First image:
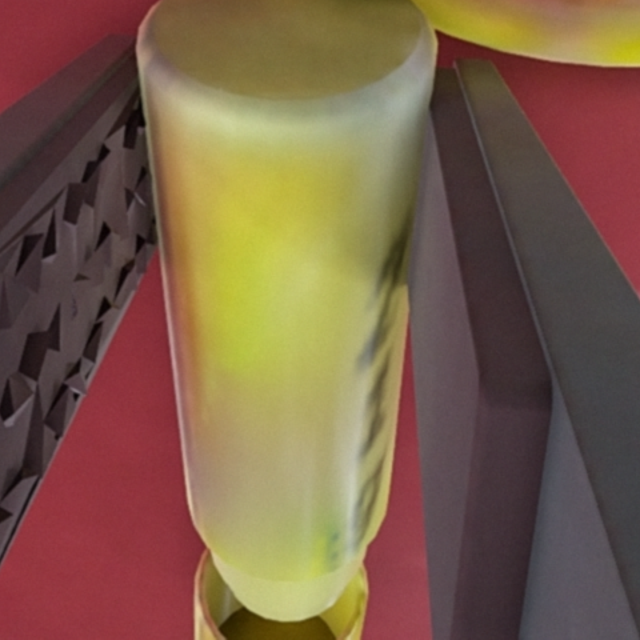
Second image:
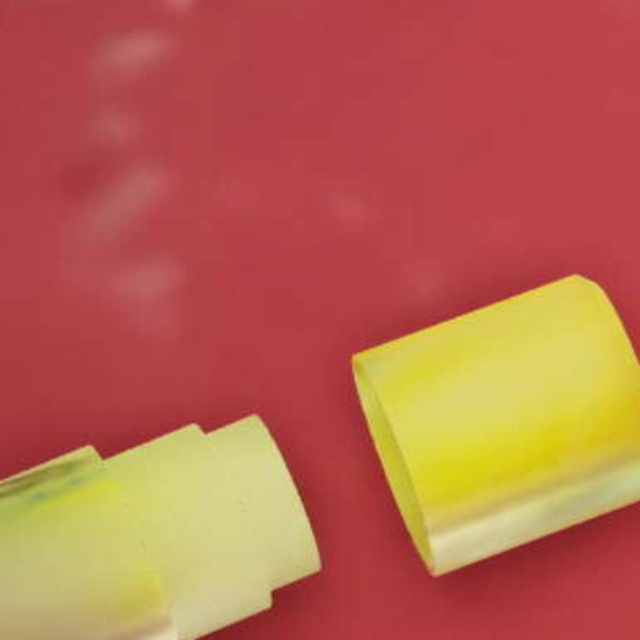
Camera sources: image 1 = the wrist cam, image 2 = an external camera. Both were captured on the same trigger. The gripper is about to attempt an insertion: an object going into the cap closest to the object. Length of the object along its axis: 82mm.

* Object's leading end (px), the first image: (289, 555)
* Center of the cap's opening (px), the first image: (281, 584)
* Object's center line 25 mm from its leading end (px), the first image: (288, 442)
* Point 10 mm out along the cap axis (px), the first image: (285, 545)
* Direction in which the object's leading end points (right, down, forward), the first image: [-0.03, 0.78, 0.62]
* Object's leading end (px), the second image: (286, 492)
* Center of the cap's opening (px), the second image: (394, 466)
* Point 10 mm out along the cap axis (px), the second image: (301, 500)
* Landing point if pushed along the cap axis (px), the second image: (391, 453)
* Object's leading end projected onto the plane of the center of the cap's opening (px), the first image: (284, 600)

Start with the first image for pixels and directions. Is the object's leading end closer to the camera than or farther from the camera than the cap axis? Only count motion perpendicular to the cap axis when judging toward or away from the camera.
Closer

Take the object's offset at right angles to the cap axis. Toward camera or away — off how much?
2 mm toward the camera.

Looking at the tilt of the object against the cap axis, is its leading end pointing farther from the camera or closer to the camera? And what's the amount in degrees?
1° farther

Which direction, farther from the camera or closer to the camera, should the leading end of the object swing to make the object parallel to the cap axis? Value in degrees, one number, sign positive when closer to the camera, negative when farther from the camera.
1

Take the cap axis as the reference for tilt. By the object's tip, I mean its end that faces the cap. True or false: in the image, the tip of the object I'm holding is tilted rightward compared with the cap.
True

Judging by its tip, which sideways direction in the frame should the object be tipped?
Left
